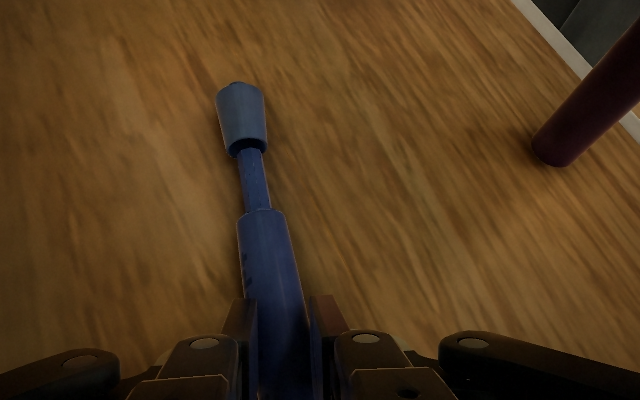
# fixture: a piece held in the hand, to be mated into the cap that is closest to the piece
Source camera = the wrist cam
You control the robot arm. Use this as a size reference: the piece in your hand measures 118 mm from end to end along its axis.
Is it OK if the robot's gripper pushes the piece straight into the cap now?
Yes. It's lined up and straight, so guide it straight in.
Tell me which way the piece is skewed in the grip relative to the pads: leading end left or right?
Left
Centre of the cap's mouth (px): (247, 149)
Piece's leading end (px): (249, 154)
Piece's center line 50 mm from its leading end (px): (272, 288)
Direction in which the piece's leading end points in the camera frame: [-0.21, -0.87, 0.44]
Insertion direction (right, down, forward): [-0.20, -0.88, 0.43]
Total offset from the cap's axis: 0.0016 m
